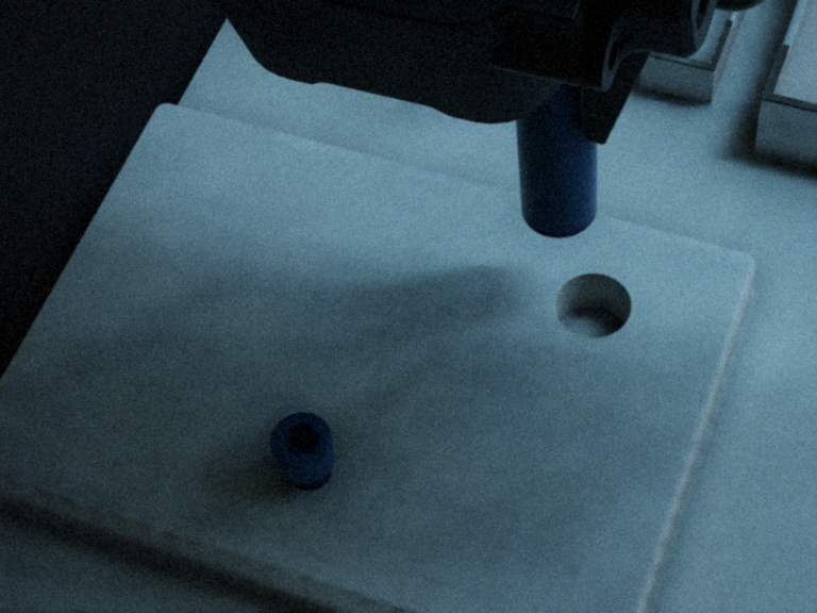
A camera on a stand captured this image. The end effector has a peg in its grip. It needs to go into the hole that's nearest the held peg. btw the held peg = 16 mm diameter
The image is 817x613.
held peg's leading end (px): (559, 208)
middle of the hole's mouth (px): (592, 305)
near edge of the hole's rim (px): (592, 337)
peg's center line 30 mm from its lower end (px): (556, 118)
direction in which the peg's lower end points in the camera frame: [0.09, 0.55, 0.83]
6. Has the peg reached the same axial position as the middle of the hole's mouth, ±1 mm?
no
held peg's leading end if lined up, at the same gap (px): (593, 238)
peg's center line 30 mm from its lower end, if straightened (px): (557, 119)
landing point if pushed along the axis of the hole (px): (560, 276)
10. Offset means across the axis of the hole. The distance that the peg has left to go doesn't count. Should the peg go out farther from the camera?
No
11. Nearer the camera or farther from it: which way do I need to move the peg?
Nearer the camera.
